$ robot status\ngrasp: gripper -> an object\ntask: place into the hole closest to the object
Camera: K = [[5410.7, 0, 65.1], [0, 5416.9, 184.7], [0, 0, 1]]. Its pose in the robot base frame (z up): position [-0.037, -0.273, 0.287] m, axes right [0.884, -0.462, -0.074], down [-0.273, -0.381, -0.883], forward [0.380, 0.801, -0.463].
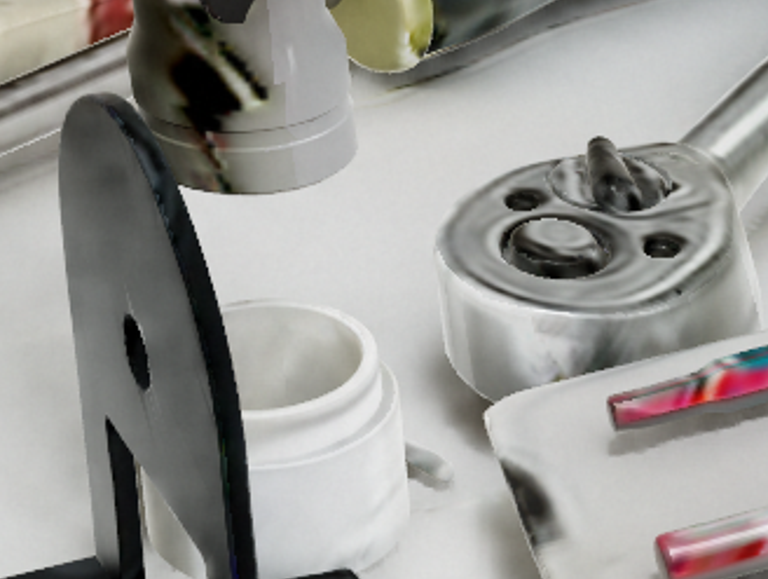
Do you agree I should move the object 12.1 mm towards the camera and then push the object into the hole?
No. That move goes the wrong way. Move the object 12.1 mm away from the camera. Then guide it straight in.
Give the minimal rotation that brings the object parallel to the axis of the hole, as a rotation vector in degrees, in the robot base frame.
[1, 1, 0]
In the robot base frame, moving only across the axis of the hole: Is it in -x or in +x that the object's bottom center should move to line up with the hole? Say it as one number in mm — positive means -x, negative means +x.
-5.3
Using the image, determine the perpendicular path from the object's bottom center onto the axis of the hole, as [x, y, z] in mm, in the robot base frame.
[5.3, 10.9, 0.0]
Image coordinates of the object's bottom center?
(251,154)
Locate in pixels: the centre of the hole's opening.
(260,356)
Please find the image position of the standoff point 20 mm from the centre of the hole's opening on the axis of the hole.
(248,179)
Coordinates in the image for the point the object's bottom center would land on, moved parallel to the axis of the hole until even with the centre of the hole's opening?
(268,416)
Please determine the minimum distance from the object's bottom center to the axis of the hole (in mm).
12.1 mm
